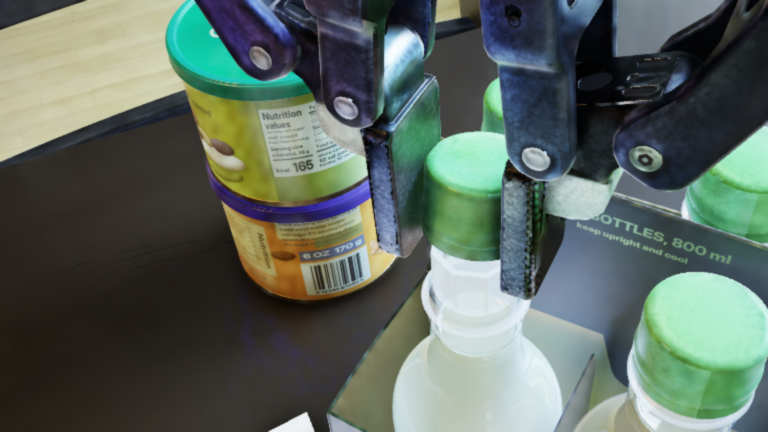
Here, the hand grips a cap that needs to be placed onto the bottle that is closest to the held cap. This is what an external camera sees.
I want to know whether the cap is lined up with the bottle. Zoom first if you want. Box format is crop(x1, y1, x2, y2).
crop(340, 100, 560, 320)
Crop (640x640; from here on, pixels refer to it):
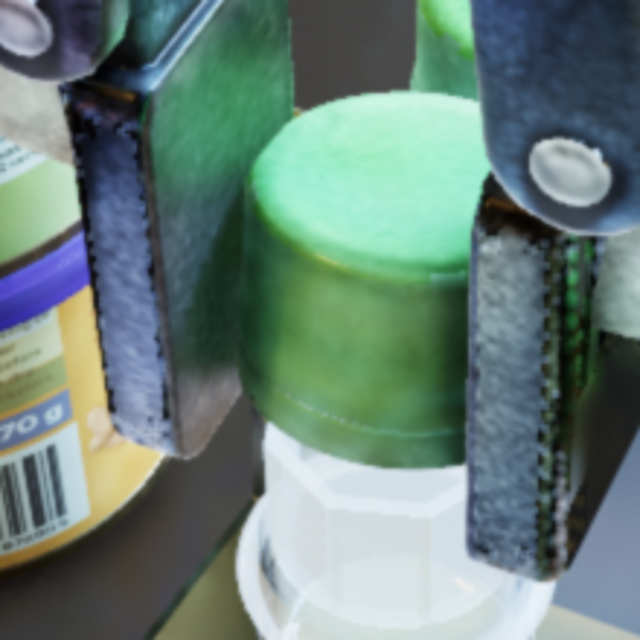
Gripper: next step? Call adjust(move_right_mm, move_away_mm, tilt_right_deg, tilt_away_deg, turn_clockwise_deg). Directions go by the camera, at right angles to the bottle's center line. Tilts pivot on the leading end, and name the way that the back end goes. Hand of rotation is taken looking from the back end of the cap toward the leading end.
adjust(-0.6, -3.1, -3, -8, 0)
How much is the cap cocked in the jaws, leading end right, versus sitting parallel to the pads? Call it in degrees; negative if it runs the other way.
0
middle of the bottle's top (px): [393, 418]
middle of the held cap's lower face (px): [401, 361]
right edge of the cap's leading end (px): [568, 368]
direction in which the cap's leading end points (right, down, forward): [0.02, 0.78, 0.62]
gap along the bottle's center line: 3.1 mm
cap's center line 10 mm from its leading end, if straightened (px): [400, 270]
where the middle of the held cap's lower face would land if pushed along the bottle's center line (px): [401, 389]
